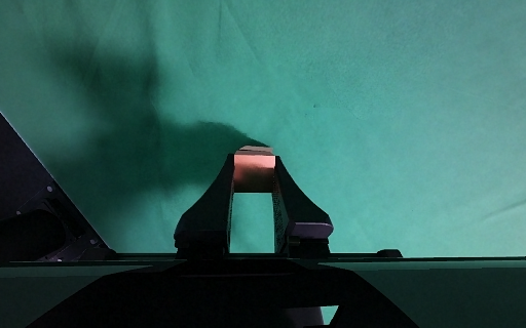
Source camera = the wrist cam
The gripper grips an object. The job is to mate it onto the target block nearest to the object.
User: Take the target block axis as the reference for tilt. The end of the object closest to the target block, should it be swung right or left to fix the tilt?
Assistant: It should be swung right.
